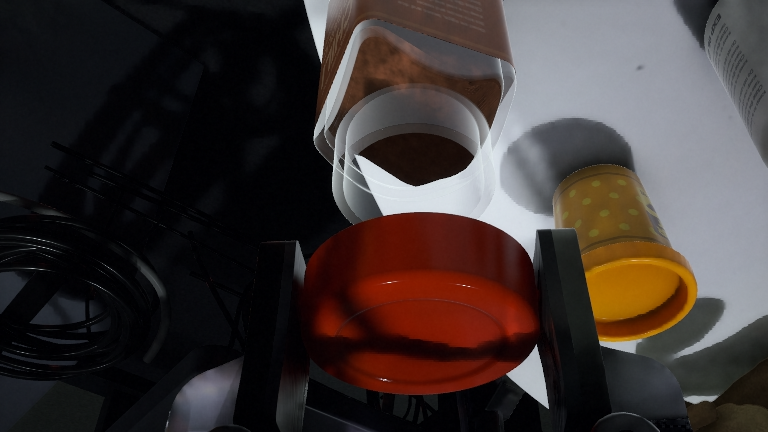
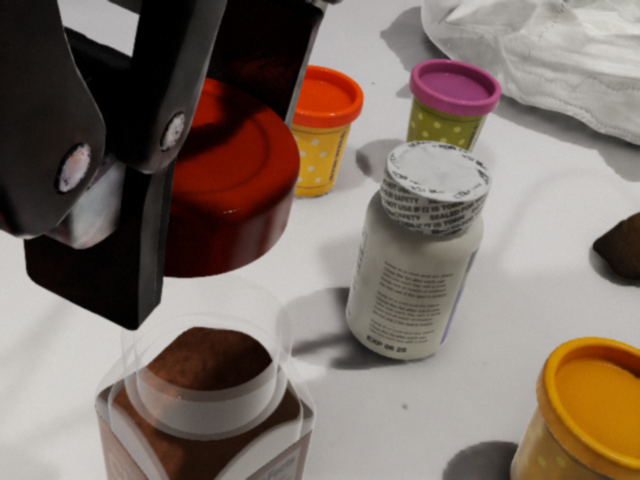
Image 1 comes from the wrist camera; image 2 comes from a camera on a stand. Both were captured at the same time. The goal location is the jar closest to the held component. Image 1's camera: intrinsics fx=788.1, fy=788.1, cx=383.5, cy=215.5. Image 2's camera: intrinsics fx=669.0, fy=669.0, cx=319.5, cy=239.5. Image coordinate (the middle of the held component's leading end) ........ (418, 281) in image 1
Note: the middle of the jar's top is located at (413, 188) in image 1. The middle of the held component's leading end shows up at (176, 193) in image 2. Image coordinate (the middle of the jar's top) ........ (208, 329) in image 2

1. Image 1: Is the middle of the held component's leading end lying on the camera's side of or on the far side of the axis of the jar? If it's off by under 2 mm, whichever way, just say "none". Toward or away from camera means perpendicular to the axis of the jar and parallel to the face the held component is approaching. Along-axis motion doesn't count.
camera's side

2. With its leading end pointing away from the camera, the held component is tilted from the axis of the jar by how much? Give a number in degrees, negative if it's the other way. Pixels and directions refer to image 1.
-7

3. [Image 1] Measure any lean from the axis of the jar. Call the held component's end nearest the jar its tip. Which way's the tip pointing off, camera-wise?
Toward the camera.

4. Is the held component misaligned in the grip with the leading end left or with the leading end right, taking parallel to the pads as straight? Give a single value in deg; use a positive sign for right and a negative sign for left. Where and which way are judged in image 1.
0
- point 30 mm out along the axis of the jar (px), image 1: (416, 288)
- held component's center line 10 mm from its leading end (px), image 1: (420, 326)
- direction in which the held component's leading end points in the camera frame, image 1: [0.00, -0.79, 0.62]
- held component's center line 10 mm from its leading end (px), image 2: (181, 152)
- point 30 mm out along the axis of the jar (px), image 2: (211, 228)
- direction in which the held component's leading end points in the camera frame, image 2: [-0.23, 0.70, 0.68]
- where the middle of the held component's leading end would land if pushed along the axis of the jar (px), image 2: (178, 314)
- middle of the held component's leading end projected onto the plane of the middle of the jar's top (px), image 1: (414, 162)

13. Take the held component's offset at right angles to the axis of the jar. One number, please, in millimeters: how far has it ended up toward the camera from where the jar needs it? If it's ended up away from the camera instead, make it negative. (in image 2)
-4.5 mm

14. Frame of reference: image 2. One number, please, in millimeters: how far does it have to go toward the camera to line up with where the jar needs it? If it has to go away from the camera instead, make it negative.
+4.5 mm
